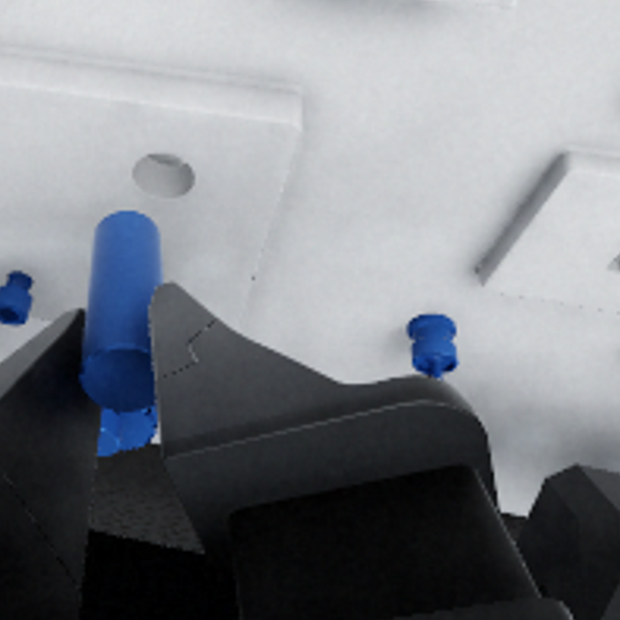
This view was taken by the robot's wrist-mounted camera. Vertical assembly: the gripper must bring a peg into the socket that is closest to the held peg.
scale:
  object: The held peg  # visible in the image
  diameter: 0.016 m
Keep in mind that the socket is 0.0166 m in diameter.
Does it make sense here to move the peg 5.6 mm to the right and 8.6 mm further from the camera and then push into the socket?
No. Tilt the peg's back end 6° to the left and 20° further from the camera, pivoting on its leading end. Then make that move, and slide it straight in.
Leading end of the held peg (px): [126, 239]
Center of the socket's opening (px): [163, 177]
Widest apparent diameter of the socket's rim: 62 px
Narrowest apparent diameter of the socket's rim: 44 px
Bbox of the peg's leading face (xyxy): [93, 209, 161, 267]
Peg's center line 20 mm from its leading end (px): [126, 287]
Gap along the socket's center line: 31.2 mm
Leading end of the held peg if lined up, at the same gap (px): [145, 266]
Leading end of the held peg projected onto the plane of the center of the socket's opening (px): [147, 150]
